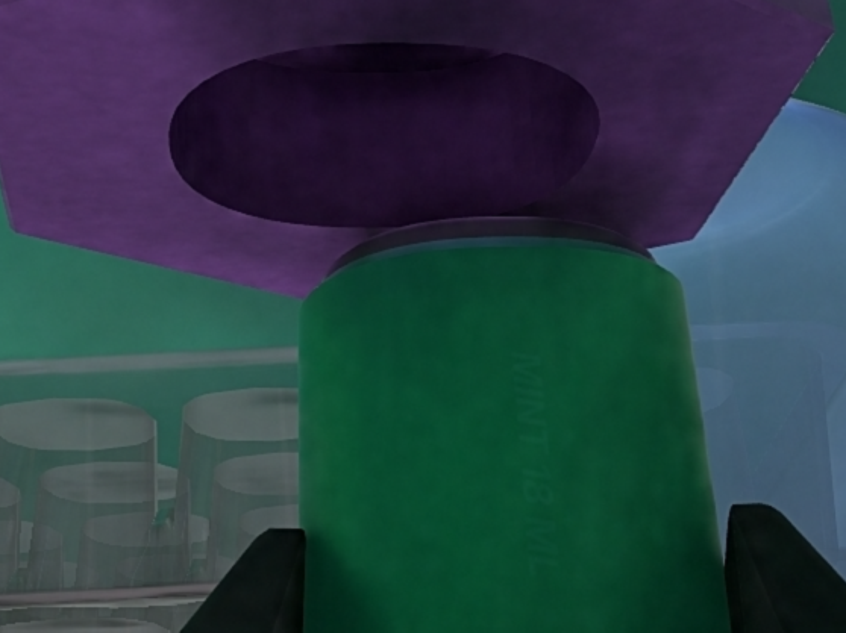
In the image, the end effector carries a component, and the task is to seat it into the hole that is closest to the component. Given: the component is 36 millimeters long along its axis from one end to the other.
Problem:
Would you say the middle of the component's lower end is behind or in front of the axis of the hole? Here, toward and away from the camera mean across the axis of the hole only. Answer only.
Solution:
Behind

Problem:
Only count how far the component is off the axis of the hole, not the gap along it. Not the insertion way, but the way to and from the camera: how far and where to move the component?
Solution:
15.2 mm closer to the camera

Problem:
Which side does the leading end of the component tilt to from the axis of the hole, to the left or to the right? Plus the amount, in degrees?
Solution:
0°
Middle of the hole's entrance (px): (384, 145)
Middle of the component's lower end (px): (486, 265)
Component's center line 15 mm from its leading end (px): (499, 448)
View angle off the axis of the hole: 62°
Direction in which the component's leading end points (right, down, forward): [-0.04, -0.86, 0.51]
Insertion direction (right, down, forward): [-0.04, -0.86, 0.52]
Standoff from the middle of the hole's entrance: 3.6 mm
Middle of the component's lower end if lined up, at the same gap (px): (386, 189)
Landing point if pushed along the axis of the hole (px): (483, 225)
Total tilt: 0°
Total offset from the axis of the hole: 16.9 mm
